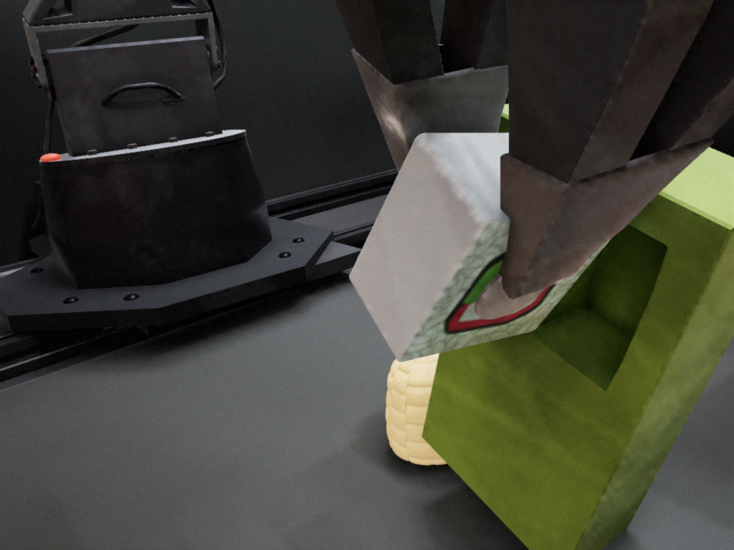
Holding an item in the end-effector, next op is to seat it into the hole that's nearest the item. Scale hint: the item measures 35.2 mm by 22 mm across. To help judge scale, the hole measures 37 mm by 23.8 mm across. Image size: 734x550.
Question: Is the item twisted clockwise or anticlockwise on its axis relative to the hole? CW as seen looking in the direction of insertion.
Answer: Clockwise
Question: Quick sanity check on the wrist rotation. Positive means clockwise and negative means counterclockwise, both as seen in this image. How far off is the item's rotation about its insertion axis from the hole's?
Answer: 15°
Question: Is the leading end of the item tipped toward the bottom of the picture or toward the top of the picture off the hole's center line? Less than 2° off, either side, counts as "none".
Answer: Down
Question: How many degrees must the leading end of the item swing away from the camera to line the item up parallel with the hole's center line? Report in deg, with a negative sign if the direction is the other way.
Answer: -3
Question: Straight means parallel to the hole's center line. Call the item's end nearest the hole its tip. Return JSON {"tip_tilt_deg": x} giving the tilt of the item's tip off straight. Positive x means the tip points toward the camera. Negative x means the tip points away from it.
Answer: {"tip_tilt_deg": -3}
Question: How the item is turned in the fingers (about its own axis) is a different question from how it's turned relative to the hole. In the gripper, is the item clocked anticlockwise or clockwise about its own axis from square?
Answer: Clockwise
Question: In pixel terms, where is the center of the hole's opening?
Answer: (588, 294)
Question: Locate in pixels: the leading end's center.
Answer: (550, 235)
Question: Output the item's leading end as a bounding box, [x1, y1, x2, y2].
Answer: [482, 131, 640, 330]
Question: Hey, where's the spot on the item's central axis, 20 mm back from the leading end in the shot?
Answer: (477, 244)
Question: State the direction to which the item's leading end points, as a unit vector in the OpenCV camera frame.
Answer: [0.83, -0.11, 0.55]
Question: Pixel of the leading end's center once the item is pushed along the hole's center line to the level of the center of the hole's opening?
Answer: (574, 227)
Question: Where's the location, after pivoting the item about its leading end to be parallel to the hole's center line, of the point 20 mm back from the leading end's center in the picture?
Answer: (479, 262)
